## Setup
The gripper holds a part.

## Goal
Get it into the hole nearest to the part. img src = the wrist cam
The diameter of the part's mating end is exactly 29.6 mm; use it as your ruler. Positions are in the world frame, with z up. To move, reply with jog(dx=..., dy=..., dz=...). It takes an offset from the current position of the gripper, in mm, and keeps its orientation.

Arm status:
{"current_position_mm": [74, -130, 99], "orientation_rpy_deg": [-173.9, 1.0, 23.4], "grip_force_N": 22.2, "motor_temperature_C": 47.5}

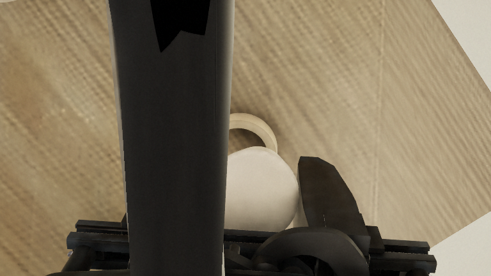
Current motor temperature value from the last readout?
47.5 C
